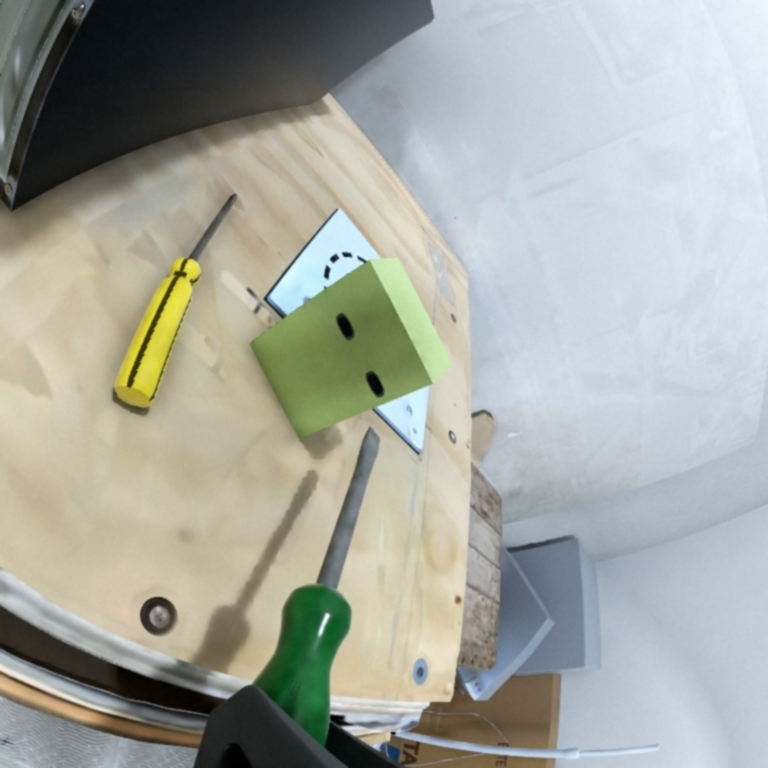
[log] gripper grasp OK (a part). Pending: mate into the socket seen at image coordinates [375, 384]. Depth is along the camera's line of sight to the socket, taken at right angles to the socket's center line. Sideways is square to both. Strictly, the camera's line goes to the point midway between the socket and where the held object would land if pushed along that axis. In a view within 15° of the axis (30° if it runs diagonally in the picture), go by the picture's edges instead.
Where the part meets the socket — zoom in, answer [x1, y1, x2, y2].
[290, 340, 460, 510]
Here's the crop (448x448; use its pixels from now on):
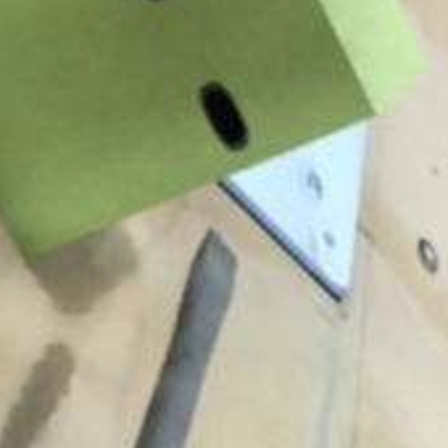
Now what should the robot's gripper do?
Tilt the part's tail end 17° up in the image and 5° away from the camera, pivoting on its leading end. Shift the part 15.2 mm up in the image and 14.2 mm toward the camera. Then guide it straight in.
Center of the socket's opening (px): [224, 116]
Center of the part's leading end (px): [223, 244]
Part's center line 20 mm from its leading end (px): [197, 325]
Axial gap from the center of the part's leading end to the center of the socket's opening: 2.3 mm
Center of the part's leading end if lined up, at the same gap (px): [217, 121]
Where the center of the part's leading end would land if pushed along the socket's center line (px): [229, 238]
